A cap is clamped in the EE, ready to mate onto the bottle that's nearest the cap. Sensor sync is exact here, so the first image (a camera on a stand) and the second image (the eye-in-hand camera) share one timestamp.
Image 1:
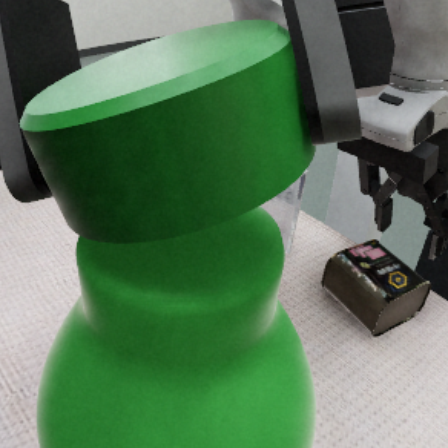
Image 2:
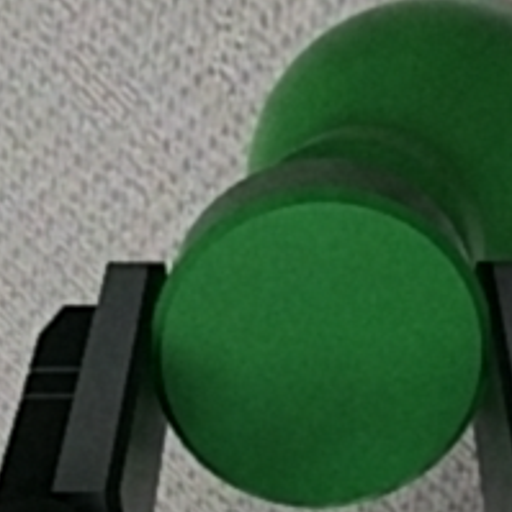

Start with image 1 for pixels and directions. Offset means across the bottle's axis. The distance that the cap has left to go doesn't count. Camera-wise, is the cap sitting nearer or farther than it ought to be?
farther
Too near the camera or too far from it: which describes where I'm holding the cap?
Too far from it.
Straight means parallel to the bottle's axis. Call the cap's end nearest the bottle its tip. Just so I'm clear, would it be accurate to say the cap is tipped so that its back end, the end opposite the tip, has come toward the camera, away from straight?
No
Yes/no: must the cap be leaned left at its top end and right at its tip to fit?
no
